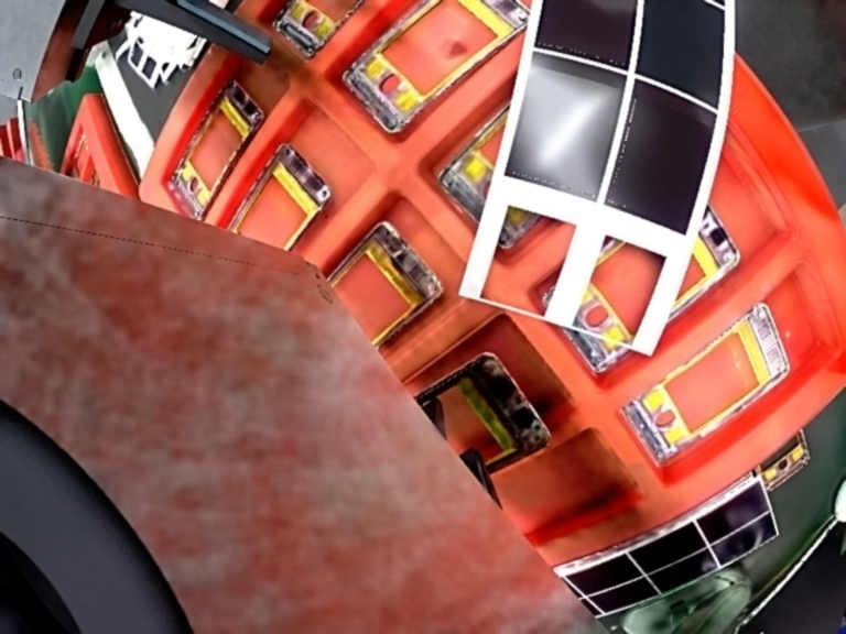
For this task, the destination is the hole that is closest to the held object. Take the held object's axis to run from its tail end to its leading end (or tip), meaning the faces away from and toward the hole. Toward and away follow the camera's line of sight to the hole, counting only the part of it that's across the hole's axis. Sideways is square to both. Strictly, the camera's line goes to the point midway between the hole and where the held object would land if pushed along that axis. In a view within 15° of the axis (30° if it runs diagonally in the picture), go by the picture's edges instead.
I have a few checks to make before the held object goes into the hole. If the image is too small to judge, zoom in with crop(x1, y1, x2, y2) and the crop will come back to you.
crop(250, 150, 720, 620)
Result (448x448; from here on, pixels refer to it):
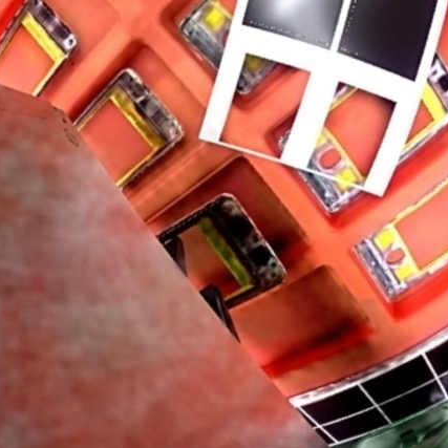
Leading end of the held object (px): [174, 280]
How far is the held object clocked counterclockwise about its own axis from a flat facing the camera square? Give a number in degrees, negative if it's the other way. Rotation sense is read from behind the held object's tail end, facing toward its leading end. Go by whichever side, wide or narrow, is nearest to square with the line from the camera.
-32
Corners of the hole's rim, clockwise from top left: [85, 267], [238, 149], [315, 245], [150, 334]
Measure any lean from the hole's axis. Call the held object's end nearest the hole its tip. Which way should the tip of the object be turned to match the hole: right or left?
Right
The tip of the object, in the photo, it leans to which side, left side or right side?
left
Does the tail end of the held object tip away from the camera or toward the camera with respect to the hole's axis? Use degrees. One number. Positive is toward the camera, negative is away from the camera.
5
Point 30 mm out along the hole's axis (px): [171, 292]
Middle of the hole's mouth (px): [187, 261]
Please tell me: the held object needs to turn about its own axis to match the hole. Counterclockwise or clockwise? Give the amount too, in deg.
Counterclockwise, 5°
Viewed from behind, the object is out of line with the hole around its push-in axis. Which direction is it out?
Clockwise
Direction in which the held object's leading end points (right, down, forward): [0.26, -0.22, 0.94]
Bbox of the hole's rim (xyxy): [85, 149, 315, 334]
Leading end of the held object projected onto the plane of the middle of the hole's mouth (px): [191, 248]
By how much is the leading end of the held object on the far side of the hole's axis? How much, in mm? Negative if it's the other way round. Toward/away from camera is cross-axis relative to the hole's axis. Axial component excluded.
-9.2
